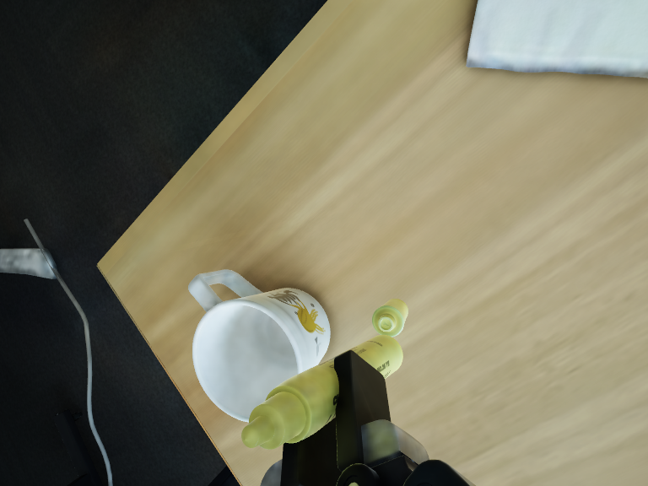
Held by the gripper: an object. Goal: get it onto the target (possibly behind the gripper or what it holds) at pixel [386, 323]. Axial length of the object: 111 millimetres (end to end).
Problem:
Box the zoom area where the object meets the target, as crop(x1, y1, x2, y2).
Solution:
crop(330, 290, 440, 400)
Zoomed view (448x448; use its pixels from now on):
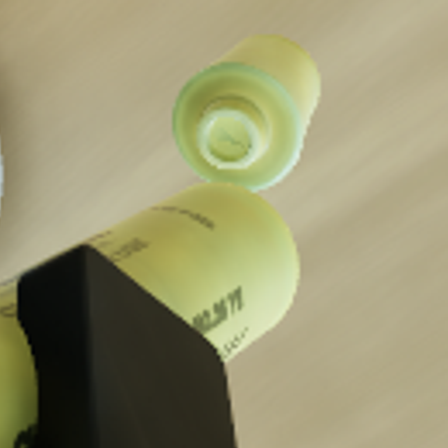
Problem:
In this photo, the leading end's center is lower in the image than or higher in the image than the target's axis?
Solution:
Lower
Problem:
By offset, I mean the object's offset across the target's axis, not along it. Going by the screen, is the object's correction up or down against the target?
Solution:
The correction is up on the screen.
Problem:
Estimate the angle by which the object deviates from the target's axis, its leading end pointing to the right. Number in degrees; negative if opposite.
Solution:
5
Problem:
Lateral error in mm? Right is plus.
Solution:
7 mm
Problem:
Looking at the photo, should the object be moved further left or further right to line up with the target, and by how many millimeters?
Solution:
Further left, 7 mm
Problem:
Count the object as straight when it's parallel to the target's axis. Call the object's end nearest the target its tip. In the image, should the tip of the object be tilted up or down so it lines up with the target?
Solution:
up
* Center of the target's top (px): (230, 135)
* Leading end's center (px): (226, 258)
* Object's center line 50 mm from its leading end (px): (59, 361)
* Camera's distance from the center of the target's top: 23.6 cm
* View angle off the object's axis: 21°
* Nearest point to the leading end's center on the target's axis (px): (167, 219)
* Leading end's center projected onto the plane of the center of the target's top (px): (281, 168)
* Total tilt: 11°
